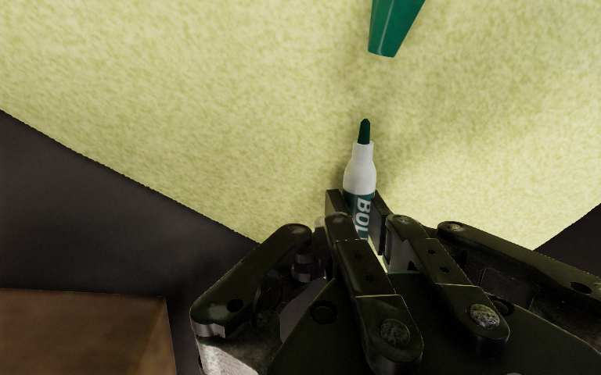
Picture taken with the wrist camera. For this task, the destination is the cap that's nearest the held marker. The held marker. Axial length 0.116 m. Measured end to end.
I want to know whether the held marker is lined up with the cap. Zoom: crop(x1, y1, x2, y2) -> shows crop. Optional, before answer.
crop(270, 40, 450, 220)
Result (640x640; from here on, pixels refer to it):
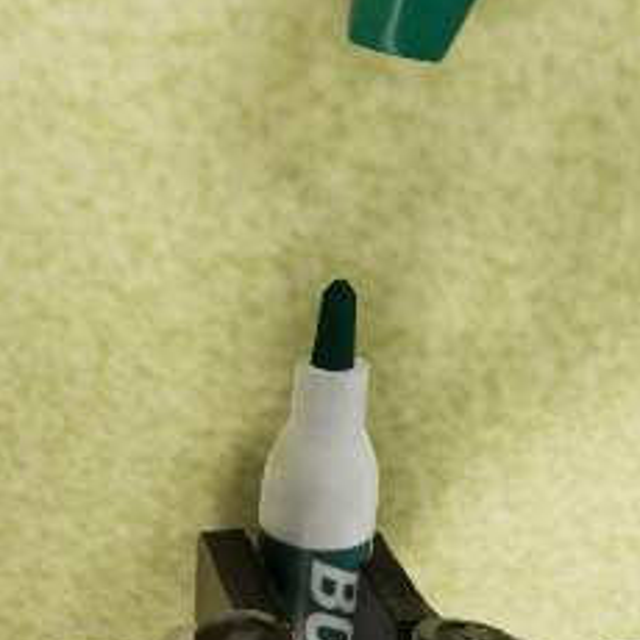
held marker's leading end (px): (341, 279)
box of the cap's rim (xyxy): [350, 40, 437, 61]
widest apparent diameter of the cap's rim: 90 px
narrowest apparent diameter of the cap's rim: 8 px
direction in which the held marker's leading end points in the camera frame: [0.00, -0.88, -0.47]
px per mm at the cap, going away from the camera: 0.7
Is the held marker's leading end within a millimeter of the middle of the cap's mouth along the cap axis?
no
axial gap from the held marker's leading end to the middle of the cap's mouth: 2.85 cm
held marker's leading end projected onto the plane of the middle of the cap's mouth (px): (411, 56)
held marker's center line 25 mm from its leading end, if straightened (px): (290, 440)
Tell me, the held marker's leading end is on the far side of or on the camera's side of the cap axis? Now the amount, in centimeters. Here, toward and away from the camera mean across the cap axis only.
Hard to tell from this view: probably between 0.50 cm to the camera's side and 1.10 cm to the far side. A closer look or another angle would help.
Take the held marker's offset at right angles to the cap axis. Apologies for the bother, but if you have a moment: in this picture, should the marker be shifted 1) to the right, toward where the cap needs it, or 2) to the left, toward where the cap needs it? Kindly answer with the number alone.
2
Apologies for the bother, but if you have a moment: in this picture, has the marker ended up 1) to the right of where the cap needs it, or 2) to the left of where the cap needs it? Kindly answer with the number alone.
1
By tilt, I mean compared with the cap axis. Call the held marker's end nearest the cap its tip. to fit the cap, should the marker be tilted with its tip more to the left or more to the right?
right
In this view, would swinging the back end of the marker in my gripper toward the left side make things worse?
No
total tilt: 11°
